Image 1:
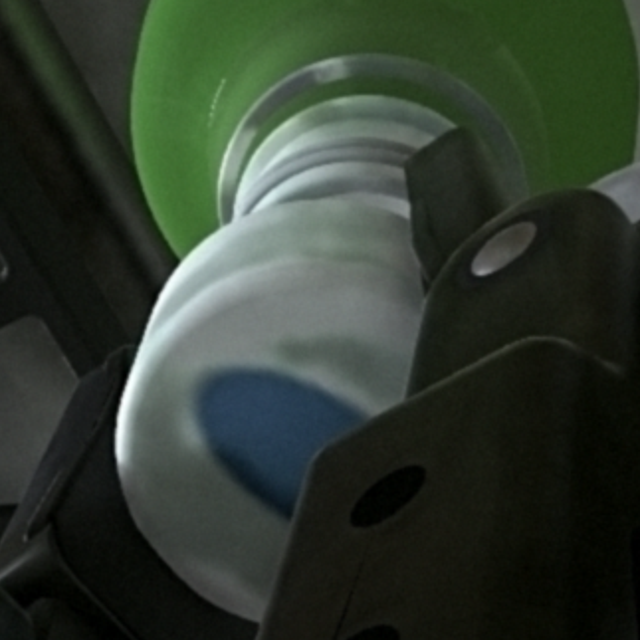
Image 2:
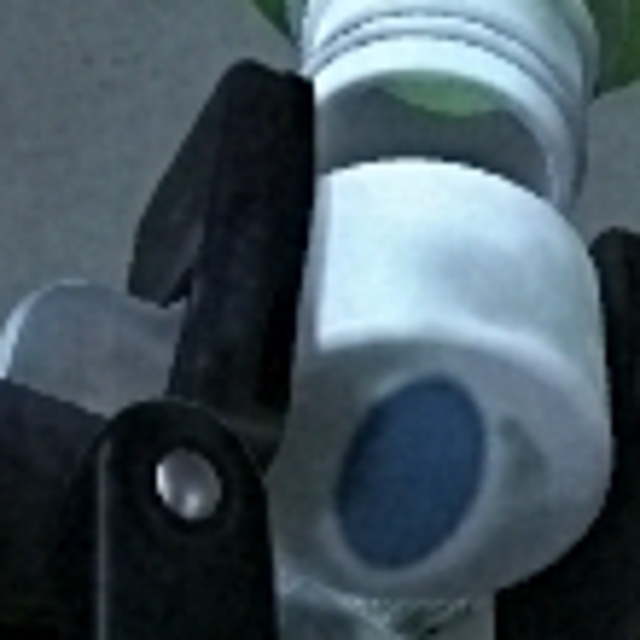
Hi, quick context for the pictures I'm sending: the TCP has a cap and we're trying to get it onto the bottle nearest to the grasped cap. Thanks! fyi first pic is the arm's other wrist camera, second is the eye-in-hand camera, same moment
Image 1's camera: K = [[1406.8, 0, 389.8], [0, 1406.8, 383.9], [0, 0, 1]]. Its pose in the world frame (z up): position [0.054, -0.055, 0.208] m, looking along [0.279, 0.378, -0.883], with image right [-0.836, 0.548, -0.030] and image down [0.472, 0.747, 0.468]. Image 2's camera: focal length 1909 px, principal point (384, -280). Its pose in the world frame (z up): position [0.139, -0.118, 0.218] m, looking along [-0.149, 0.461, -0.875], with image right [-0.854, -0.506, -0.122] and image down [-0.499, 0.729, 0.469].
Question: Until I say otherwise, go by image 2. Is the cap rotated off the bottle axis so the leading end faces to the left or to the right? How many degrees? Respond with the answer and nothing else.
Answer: Left, 6°
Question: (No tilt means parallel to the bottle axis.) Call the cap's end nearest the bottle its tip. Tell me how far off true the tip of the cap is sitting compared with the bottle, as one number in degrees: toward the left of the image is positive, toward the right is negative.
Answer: 6°
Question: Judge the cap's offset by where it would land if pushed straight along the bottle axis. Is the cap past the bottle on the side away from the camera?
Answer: No
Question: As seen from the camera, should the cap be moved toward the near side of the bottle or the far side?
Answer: far
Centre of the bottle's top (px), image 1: (359, 305)
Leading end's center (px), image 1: (325, 374)
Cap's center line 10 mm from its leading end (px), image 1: (321, 423)
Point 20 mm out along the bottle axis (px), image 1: (347, 408)
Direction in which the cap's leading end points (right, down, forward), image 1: [-0.01, -0.39, 0.92]
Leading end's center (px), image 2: (411, 303)
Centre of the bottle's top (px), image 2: (428, 183)
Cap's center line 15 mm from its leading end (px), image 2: (410, 454)
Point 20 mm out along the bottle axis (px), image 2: (402, 355)
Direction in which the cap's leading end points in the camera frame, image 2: [0.02, -0.47, 0.88]
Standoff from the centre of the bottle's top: 17 mm
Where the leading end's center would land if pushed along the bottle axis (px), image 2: (432, 163)
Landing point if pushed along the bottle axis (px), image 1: (338, 291)
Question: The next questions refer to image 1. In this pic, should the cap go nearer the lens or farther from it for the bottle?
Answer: Farther
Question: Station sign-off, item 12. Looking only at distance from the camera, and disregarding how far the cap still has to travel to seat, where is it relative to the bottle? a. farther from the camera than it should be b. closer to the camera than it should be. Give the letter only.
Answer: b
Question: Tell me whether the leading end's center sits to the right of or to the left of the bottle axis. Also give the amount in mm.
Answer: Left, 2 mm
